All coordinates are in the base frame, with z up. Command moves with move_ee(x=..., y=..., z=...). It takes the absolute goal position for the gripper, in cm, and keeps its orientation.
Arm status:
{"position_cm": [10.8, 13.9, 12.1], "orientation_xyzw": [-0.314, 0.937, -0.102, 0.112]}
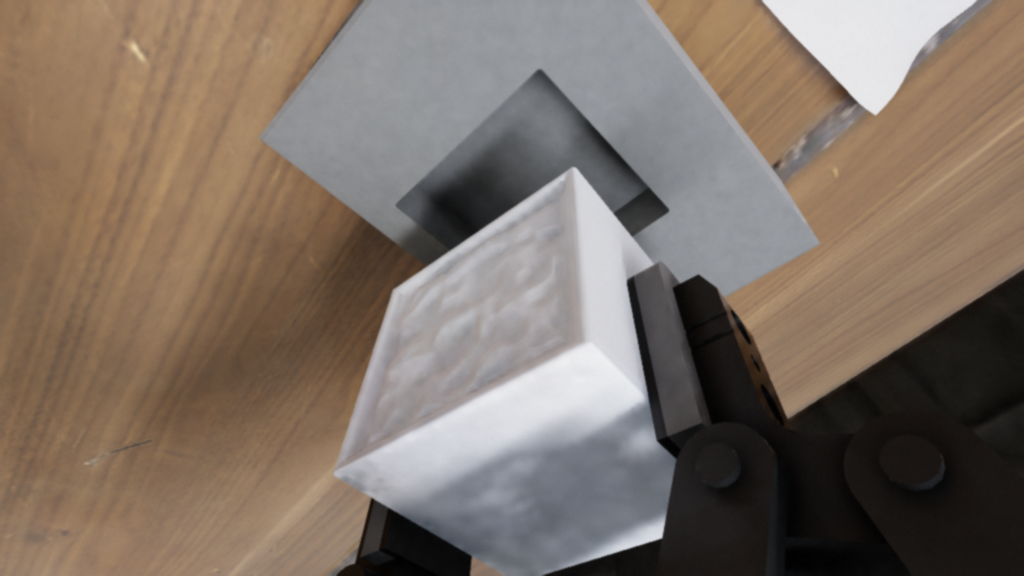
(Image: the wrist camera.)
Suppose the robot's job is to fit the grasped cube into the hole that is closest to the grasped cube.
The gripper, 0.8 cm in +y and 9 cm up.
move_ee(x=10.8, y=14.7, z=21.1)
